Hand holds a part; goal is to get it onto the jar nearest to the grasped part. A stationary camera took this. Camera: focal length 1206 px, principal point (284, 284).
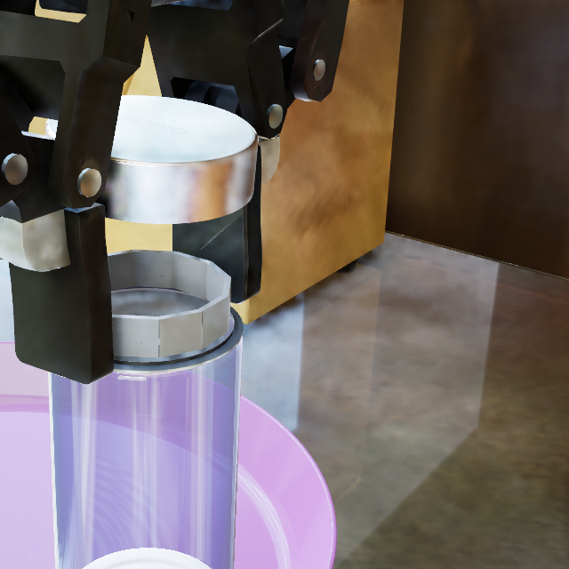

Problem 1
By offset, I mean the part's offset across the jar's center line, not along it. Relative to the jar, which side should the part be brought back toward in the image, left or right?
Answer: Left

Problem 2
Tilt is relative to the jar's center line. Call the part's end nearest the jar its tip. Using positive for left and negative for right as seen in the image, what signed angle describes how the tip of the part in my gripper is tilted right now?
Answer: 3°

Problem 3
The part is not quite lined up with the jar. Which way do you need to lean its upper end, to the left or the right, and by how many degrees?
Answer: To the left, 3°

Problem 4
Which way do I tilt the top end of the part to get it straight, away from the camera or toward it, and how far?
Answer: Away from the camera, 2 degrees

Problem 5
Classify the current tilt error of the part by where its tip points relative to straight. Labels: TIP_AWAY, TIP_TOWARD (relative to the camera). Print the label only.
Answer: TIP_AWAY
